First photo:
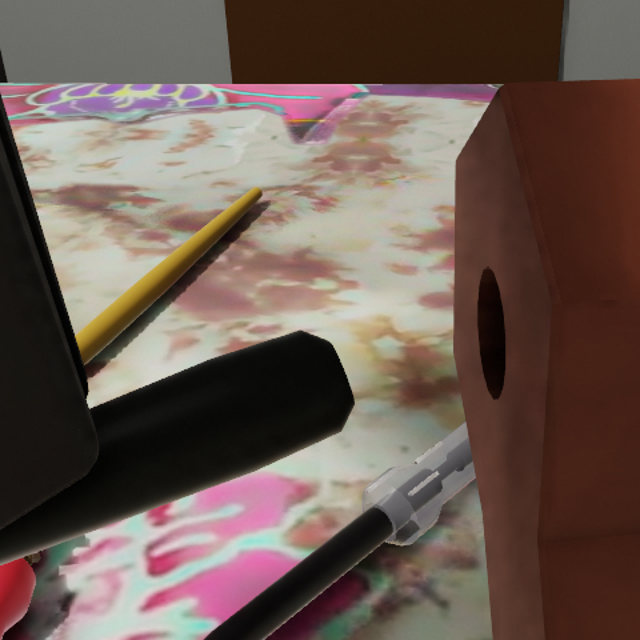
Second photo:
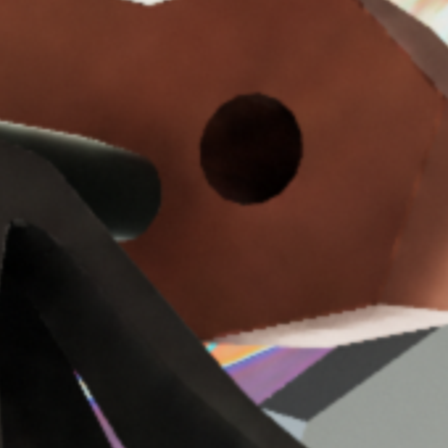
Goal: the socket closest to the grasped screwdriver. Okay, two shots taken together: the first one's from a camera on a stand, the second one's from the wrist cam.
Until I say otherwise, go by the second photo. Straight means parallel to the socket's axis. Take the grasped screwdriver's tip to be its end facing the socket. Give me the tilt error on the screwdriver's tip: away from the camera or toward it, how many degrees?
Toward the camera, 17°
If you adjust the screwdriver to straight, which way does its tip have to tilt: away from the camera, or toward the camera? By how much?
Away from the camera, 17 degrees
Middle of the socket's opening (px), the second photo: (250, 149)
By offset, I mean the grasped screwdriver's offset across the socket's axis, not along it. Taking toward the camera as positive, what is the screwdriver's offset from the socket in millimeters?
-3.8 mm
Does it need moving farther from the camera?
No.
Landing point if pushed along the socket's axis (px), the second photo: (203, 211)
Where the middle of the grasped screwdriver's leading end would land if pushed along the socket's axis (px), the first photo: (512, 360)
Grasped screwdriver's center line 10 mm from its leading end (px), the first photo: (232, 415)
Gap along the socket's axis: 15.3 mm
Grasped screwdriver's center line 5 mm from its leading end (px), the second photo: (109, 192)
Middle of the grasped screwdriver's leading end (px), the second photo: (142, 199)
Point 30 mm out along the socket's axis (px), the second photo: (127, 110)
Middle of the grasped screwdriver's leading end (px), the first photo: (341, 373)
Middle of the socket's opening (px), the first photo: (490, 333)
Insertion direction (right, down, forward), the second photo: [0.44, 0.08, 0.89]
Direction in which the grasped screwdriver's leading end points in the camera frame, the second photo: [0.68, 0.13, 0.72]
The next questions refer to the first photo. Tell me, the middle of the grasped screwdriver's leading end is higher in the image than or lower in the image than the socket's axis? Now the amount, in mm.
2.7 mm lower
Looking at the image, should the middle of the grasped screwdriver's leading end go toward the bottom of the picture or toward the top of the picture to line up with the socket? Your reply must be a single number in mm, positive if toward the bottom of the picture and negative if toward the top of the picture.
-2.7
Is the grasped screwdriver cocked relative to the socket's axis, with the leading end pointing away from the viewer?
Yes
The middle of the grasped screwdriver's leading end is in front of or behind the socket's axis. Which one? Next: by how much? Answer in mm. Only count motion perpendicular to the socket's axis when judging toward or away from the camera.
8.9 mm in front
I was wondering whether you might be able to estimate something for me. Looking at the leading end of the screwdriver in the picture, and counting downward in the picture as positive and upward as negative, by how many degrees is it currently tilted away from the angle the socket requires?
-17°
